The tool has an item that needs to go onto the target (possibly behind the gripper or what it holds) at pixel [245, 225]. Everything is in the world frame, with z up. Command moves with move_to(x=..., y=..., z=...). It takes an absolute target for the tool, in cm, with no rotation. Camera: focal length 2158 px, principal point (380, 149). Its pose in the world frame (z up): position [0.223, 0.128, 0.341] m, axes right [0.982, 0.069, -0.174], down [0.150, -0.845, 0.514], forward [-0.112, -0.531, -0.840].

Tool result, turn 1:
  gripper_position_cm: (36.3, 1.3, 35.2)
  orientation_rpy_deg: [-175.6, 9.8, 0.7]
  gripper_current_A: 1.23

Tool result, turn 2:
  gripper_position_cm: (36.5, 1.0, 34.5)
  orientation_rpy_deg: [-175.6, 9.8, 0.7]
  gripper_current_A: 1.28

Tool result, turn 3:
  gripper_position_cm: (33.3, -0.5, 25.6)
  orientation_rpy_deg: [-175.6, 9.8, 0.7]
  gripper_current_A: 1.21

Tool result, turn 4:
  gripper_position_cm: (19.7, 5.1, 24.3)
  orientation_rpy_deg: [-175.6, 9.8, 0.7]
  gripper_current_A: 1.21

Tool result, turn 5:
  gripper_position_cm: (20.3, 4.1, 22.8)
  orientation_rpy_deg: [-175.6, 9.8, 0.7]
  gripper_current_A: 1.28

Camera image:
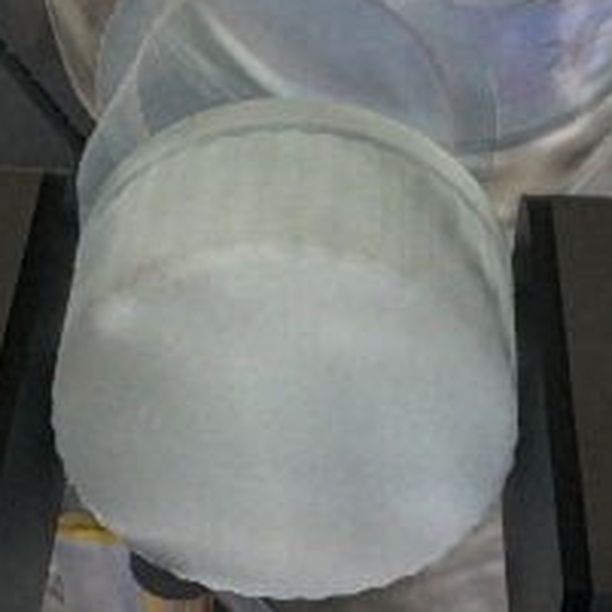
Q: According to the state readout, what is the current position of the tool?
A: (20.3, 4.1, 22.8)

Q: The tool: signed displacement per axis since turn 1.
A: (-16.0, 2.8, -12.4)

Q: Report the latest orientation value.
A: [-175.6, 9.8, 0.7]

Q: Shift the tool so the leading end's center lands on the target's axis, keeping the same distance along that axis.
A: move_to(x=19.9, y=4.3, z=22.8)
